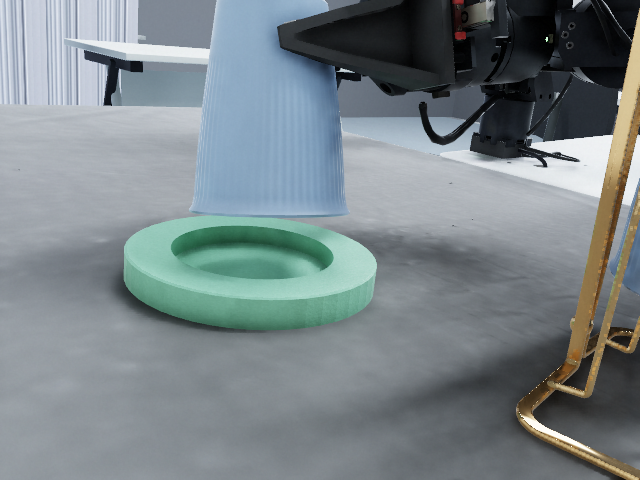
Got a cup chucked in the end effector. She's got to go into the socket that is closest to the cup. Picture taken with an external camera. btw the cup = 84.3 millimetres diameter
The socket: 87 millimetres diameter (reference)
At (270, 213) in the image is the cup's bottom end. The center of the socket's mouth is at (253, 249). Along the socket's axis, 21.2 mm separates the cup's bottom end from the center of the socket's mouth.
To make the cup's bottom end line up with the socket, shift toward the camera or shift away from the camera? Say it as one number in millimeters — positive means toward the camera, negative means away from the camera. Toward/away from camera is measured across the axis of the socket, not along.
-1
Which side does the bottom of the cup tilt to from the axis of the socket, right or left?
Right
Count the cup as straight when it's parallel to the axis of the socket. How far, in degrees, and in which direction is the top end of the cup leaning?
4° to the left
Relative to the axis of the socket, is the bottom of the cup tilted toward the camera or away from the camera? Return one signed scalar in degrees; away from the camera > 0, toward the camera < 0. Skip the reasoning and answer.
-12
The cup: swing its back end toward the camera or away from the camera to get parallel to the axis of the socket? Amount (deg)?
Toward, 12°
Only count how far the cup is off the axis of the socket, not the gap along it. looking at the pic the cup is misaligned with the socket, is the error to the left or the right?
to the right
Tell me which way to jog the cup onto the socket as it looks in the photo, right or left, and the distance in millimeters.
Left, 7 millimeters
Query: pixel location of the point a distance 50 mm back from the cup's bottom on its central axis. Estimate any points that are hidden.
(270, 117)
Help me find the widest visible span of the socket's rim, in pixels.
163 px
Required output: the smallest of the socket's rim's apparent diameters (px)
52 px
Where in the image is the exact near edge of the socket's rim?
(250, 278)
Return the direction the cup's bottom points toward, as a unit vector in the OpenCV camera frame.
[-0.01, 0.99, 0.10]
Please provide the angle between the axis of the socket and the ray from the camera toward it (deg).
71°
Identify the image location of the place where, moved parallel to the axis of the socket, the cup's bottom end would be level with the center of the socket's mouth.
(267, 251)
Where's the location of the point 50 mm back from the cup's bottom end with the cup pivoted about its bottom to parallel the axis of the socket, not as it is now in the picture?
(277, 118)
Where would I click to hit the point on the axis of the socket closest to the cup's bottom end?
(256, 211)
